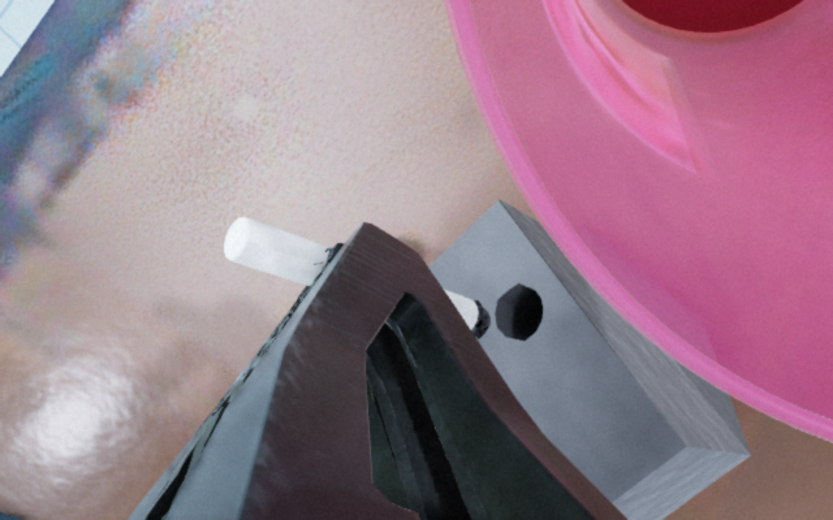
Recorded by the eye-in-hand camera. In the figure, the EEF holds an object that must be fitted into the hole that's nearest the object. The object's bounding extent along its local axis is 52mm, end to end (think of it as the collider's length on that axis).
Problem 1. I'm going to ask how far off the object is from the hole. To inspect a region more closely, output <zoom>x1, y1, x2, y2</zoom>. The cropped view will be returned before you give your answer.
<zoom>400, 220, 600, 420</zoom>
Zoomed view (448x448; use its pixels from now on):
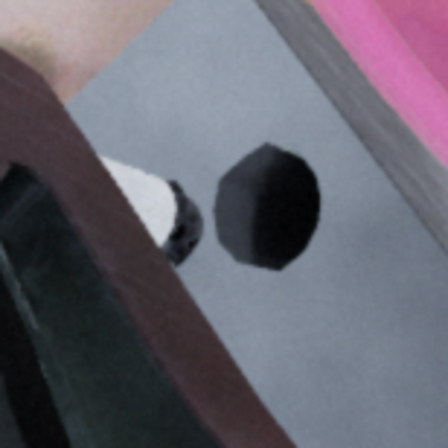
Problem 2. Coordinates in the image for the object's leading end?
[192, 233]
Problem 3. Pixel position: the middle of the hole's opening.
[269, 206]
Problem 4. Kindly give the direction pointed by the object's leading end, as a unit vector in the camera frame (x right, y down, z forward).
[0.74, 0.28, 0.61]
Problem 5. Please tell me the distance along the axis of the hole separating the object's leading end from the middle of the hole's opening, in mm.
16.0 mm
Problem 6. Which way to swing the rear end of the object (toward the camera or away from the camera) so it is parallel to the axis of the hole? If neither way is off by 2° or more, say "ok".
toward
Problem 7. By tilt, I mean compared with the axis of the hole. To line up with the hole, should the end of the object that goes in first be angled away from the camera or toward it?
away
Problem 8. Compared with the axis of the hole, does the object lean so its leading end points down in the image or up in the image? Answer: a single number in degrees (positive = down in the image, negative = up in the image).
0
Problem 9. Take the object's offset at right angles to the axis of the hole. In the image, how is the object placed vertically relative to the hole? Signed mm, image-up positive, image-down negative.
-4.3 mm
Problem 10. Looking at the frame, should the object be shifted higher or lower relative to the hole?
Higher
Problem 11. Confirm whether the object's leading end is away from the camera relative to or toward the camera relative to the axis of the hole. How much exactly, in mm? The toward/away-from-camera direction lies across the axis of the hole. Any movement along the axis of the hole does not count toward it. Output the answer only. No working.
toward, 3.2 mm
